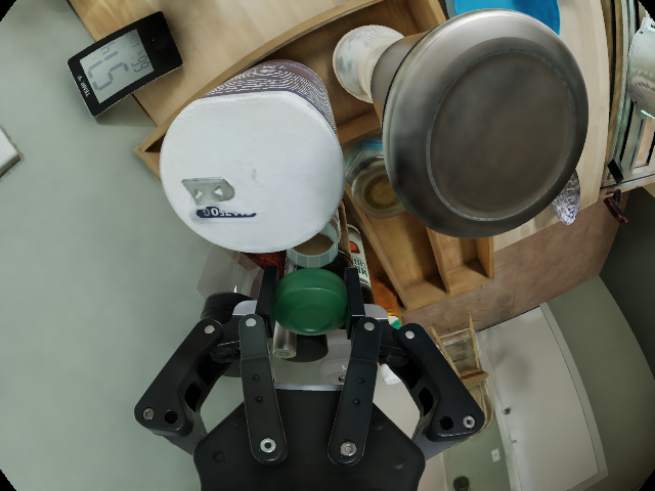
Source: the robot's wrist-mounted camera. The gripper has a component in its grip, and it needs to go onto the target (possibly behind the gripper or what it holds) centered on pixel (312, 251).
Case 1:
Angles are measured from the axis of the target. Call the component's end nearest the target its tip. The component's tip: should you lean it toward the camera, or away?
toward
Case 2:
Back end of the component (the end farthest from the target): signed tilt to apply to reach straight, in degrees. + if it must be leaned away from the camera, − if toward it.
5.3°
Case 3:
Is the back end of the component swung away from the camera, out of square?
No
